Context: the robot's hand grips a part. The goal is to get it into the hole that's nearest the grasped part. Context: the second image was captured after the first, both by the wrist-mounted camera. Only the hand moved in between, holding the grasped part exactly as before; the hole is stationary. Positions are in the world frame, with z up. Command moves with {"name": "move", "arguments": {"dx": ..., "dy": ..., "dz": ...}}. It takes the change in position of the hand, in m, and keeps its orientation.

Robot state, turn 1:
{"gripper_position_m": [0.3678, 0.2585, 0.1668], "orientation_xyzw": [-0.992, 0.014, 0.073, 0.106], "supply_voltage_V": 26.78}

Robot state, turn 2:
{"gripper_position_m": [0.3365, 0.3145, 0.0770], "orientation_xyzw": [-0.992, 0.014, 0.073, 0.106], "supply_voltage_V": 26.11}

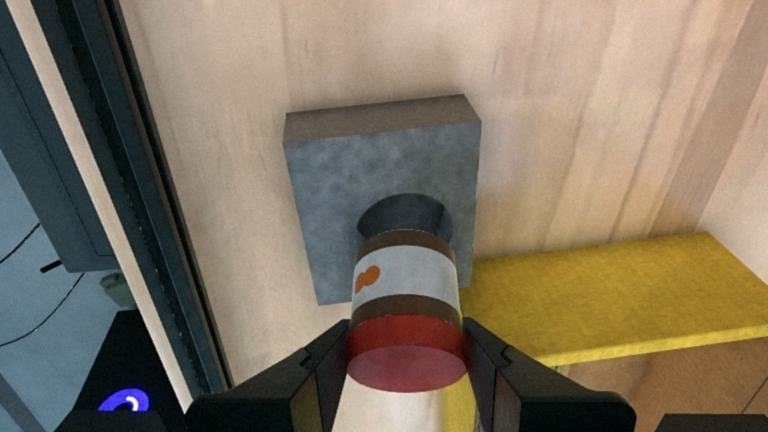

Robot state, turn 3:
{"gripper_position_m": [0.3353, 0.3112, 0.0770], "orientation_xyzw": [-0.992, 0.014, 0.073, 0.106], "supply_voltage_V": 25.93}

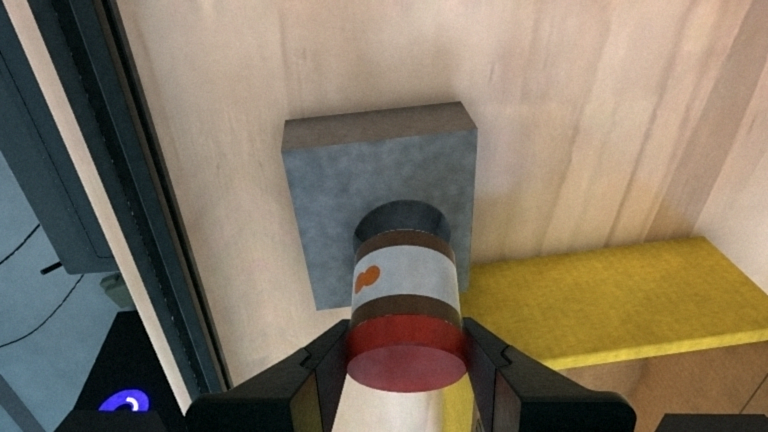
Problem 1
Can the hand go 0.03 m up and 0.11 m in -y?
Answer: {"name": "move", "arguments": {"dx": 0.0000, "dy": -0.1100, "dz": 0.0300}}
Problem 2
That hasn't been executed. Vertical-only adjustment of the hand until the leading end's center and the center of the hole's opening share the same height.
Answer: {"name": "move", "arguments": {"dx": 0.0000, "dy": 0.0000, "dz": -0.0078}}
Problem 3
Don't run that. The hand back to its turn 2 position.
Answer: {"name": "move", "arguments": {"dx": 0.0012, "dy": 0.0033, "dz": 0.0000}}
